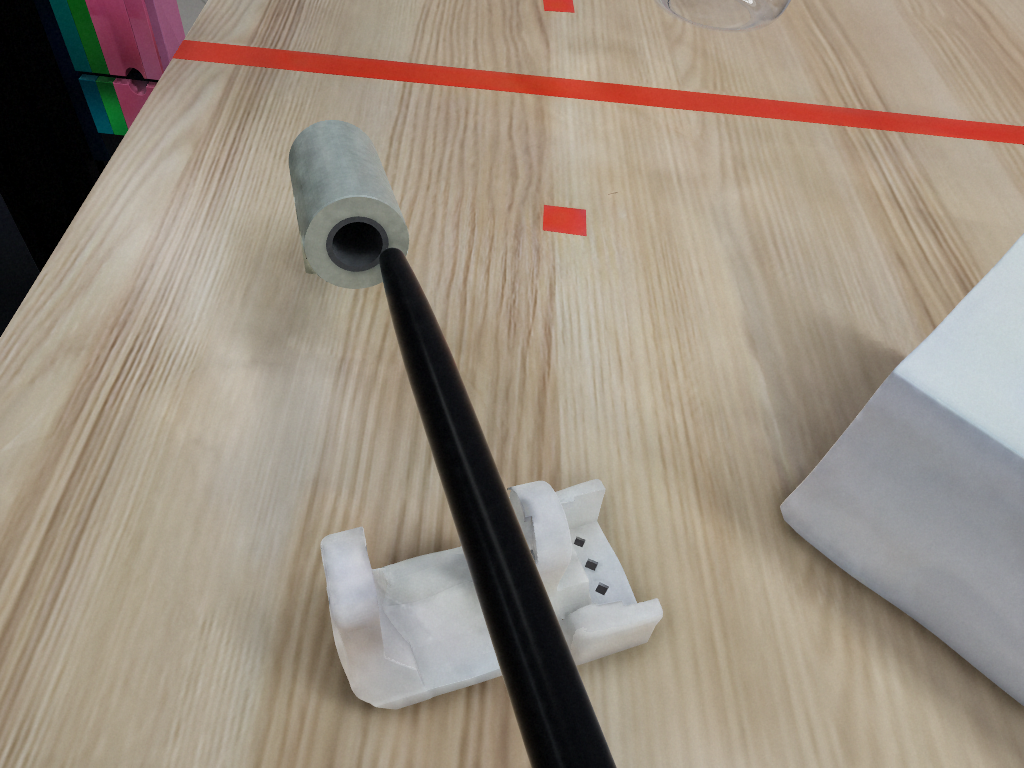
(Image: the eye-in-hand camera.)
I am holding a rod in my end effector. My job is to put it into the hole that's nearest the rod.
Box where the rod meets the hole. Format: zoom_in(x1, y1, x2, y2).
zoom_in(310, 140, 510, 340)
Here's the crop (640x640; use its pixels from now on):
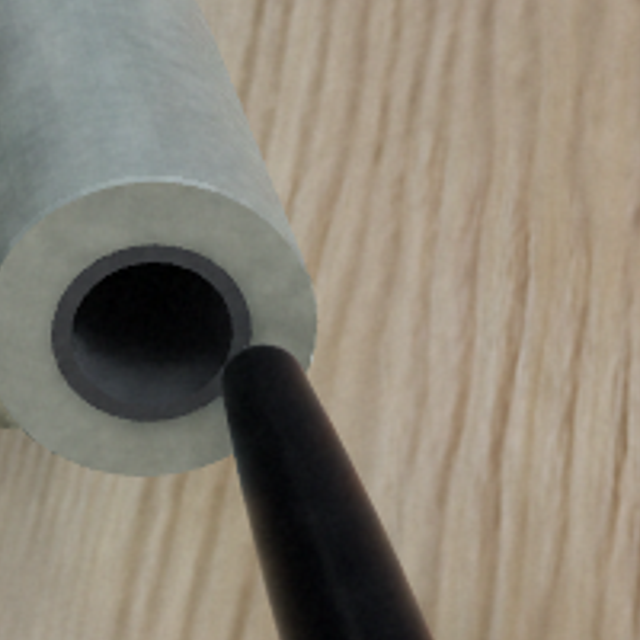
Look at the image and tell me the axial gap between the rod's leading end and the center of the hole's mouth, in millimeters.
15.0
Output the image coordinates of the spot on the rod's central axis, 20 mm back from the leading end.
(301, 491)
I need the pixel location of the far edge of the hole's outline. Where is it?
(174, 401)
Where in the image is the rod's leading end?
(257, 368)
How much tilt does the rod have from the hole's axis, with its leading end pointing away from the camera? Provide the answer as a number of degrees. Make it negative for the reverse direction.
-1
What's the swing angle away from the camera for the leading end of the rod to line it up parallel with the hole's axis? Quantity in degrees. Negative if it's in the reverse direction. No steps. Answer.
1
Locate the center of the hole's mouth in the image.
(152, 335)
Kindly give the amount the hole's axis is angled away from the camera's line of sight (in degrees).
29
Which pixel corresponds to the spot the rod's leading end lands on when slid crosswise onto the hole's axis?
(176, 417)
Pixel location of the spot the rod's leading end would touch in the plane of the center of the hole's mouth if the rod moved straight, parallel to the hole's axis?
(229, 288)
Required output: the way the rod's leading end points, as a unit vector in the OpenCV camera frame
[-0.30, -0.64, 0.71]
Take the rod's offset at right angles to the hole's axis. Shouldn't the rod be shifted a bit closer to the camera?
No
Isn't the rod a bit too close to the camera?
Yes
